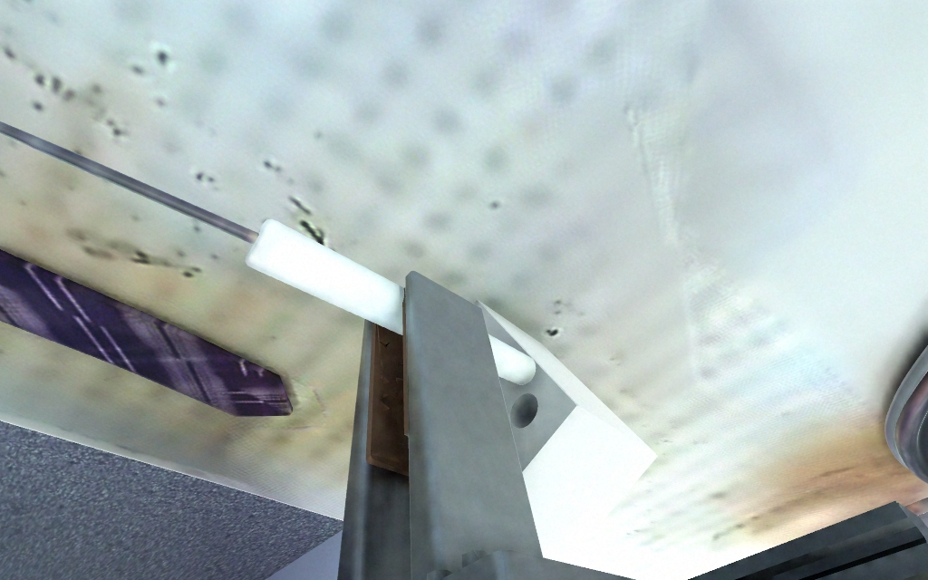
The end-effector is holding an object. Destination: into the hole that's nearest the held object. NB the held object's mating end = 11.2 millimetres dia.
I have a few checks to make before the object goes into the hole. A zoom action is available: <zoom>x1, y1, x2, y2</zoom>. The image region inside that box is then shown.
<zoom>440, 250, 630, 440</zoom>
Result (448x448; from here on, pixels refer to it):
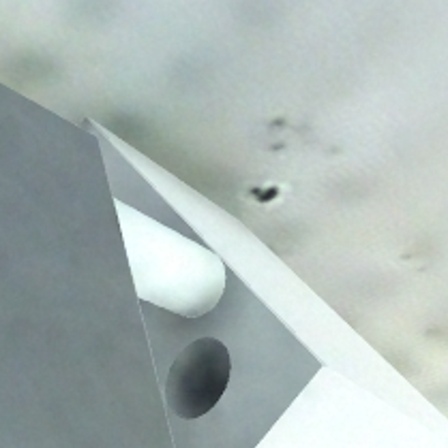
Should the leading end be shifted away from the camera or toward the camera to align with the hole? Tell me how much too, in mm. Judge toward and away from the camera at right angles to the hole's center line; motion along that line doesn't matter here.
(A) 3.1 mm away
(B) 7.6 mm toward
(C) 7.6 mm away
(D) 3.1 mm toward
B
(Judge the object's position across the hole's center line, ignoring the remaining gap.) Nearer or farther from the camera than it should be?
farther
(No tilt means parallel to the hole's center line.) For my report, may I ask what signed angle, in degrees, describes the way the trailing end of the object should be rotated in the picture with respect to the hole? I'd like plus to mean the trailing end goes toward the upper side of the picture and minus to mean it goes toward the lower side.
+5°
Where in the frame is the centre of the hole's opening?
(197, 377)
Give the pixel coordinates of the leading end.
(205, 287)
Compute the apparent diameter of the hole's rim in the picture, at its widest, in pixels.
87 px
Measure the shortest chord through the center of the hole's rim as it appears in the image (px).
59 px
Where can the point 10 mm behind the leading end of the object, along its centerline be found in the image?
(155, 263)
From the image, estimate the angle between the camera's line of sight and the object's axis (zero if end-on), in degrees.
49°
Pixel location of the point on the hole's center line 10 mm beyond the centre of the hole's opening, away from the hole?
(147, 349)
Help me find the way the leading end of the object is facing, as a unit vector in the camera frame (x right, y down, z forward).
[0.76, 0.42, 0.50]
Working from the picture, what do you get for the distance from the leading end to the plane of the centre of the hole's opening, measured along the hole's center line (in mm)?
0.3 mm
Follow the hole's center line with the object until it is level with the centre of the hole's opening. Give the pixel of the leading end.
(206, 288)
